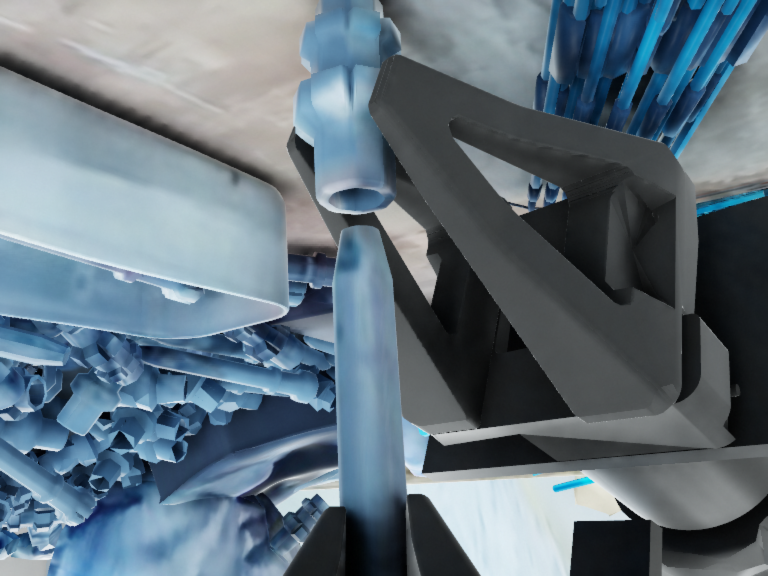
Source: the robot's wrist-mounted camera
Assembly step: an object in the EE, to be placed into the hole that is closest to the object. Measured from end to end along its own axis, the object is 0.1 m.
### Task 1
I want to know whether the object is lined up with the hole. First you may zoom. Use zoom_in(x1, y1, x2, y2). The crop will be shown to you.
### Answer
zoom_in(160, 140, 530, 510)
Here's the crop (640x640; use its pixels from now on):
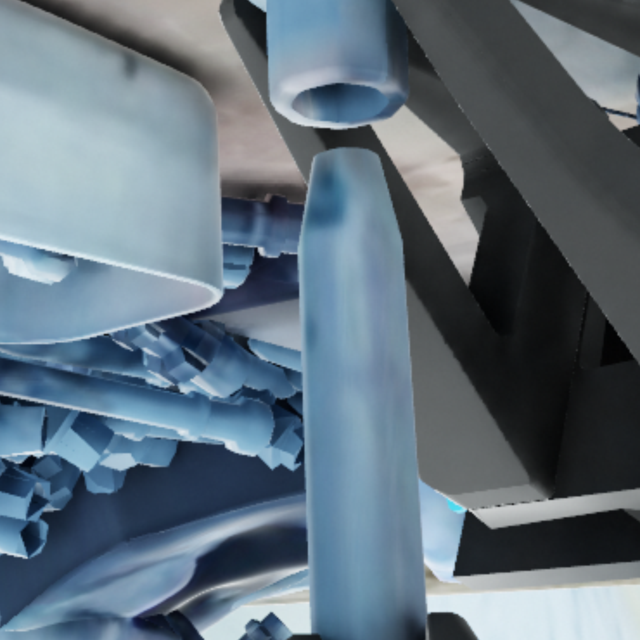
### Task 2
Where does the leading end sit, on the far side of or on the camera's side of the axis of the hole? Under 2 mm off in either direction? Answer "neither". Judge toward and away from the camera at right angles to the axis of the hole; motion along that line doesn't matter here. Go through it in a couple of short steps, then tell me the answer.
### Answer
Leading end at [345, 159], hole at [340, 103]
Gap along the axis ≈ 9.3 mm
Pushed straight in, it lands at [341, 75]
Its miss has a component of 27.4 px towards the camera
Scale that way ≈ 3.9 px/mm
Offset = 27.4 / 3.9 = 7.0 mm
=> camera's side
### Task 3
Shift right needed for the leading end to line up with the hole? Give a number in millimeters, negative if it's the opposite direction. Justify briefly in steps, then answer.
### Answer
Leading end at [345, 159], hole at [340, 103]
Gap along the axis ≈ 9.3 mm
Pushed straight in, it lands at [341, 75]
Its miss has a component of 2.7 px right
Scale that way ≈ 9.45 px/mm
Offset = 2.7 / 9.45 = 0.3 mm
=> -0.3
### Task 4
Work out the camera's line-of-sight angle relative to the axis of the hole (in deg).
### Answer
66
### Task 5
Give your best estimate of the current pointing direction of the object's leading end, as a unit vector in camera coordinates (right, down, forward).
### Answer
[-0.06, -0.96, 0.28]
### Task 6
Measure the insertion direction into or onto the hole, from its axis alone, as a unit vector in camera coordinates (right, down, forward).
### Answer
[-0.06, -0.96, 0.28]
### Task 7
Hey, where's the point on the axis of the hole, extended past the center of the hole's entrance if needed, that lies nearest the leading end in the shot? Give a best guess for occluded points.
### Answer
[344, 183]
